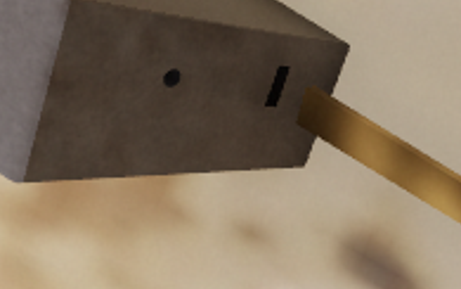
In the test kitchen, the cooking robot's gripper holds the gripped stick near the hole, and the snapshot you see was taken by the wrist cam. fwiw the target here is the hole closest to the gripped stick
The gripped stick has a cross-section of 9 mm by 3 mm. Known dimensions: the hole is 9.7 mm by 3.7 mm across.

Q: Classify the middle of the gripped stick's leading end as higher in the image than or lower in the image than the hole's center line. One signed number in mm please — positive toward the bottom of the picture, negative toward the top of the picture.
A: 0.3

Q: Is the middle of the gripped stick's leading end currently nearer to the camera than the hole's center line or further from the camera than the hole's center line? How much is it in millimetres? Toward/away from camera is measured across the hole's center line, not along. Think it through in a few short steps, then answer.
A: Leading end at [305, 105], hole at [277, 86]
Gap along the axis ≈ 5.1 mm
Pushed straight in, it lands at [284, 92]
Its miss has a component of 9.2 px further from the camera
Scale that way ≈ 2.9 px/mm
Offset = 9.2 / 2.9 = 3.2 mm
So: further, 3.2 mm

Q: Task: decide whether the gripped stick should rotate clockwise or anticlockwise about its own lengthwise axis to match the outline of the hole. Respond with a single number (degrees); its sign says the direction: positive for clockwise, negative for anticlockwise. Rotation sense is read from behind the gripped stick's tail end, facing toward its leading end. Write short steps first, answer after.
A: Across its leading end, its midline runs from [300, 123] to [310, 86]
Matched to the hole, that would run from [298, 123] to [312, 86]
So it's rolled about 7° anticlockwise
So: 7
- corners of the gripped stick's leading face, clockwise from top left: [306, 86], [315, 86], [305, 122], [295, 123]
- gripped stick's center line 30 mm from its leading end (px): [424, 177]
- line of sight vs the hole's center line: 59°
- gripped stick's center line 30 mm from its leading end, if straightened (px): [425, 177]
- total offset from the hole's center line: 3.2 mm
